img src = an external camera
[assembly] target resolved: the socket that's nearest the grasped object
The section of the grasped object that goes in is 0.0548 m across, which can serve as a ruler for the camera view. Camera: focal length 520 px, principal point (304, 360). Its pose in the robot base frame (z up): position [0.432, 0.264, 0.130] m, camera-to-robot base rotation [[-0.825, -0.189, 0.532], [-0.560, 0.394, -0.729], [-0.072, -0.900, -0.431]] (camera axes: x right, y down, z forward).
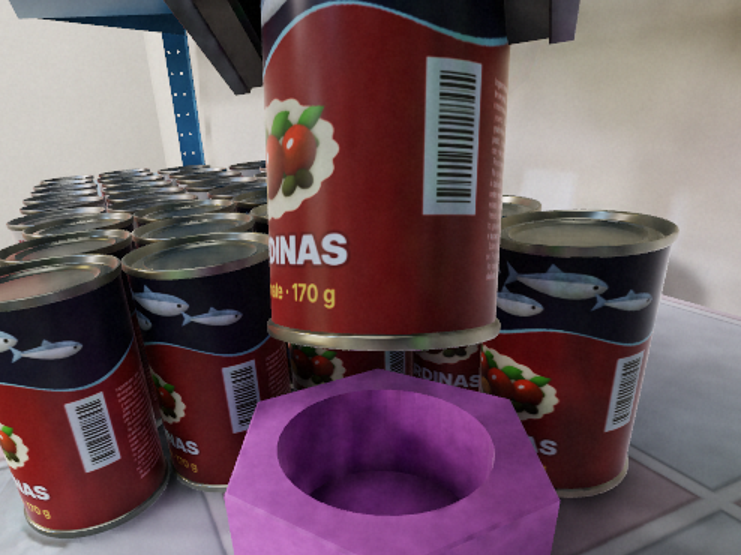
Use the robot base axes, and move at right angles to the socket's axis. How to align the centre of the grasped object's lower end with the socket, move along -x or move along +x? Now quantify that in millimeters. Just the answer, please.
-x, 0.2 mm
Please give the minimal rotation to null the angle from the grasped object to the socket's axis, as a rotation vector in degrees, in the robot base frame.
[-13, -5, 0]
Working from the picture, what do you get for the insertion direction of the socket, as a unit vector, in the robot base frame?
[0.00, 0.00, -1.00]
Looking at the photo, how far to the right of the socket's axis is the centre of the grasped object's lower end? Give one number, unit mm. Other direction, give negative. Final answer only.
-0.3
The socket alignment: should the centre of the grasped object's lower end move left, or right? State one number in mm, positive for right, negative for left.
0.3
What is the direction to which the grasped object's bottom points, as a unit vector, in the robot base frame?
[-0.09, 0.22, -0.97]
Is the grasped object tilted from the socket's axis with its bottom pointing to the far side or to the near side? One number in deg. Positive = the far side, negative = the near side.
-14
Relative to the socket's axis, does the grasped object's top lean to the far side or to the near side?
far side
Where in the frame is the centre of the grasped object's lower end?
(380, 329)
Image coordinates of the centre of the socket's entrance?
(382, 441)
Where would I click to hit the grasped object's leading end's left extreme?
(269, 329)
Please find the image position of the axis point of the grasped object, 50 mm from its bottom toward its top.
(382, 108)
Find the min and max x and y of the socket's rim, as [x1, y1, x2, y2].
[276, 389, 493, 515]
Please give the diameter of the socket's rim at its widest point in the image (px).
217 px
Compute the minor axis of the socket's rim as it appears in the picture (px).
126 px
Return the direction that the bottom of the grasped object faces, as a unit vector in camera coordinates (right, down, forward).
[0.02, 0.98, 0.21]
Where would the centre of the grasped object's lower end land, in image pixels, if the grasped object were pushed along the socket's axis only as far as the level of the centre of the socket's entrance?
(381, 441)
